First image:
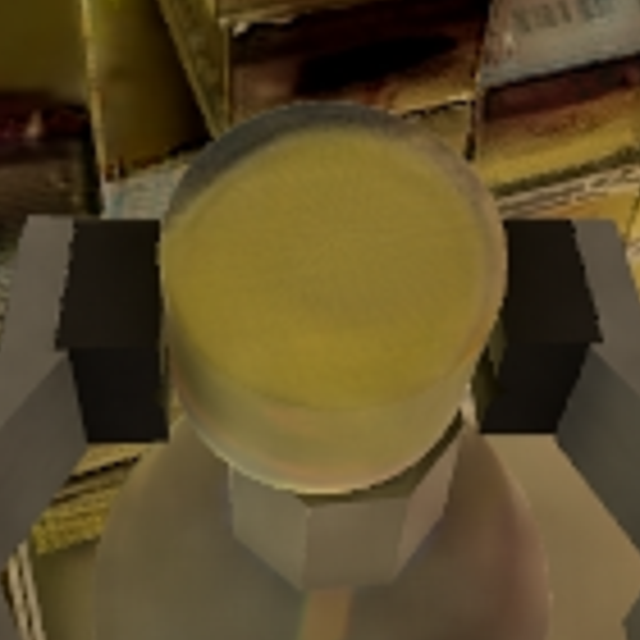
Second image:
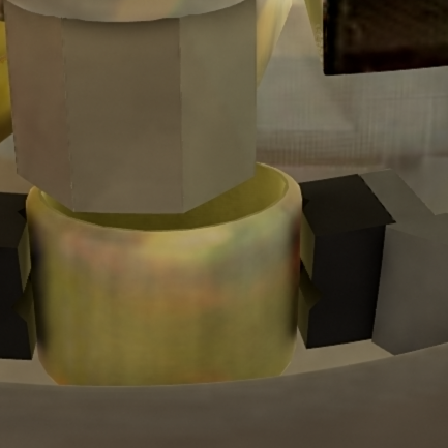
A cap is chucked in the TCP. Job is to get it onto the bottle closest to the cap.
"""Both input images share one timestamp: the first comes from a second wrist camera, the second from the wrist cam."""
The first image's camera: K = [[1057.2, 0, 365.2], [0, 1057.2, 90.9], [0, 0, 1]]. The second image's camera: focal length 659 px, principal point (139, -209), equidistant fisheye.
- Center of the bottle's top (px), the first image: (343, 394)
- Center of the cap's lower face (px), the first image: (320, 345)
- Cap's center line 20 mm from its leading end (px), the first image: (332, 259)
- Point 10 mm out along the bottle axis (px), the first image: (349, 343)
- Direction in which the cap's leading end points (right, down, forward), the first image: [-0.09, 0.61, 0.79]
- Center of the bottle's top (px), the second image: (138, 158)
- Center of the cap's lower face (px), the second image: (163, 186)
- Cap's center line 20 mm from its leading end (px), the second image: (166, 320)
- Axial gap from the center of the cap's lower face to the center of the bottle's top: 5.7 mm
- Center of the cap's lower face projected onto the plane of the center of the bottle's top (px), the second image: (162, 147)
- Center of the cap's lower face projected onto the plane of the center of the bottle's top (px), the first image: (318, 373)
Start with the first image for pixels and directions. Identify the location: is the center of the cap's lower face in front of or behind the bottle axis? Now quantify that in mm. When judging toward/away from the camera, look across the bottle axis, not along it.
Behind, 2.4 mm
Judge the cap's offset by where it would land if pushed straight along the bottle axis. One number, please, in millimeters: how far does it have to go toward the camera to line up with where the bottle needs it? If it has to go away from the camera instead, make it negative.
+2.4 mm
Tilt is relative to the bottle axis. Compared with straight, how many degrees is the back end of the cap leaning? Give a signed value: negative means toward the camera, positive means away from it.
-10.4°
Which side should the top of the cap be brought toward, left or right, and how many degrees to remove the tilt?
Left, 1.6°
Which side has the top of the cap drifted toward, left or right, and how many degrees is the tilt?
Right, 1.6°
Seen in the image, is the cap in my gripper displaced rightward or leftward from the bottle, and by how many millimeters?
Leftward, 3.2 mm
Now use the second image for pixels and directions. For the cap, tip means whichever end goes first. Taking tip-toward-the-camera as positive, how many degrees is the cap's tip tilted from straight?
-10.6 degrees
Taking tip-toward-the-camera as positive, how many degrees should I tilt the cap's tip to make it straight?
10.6 degrees
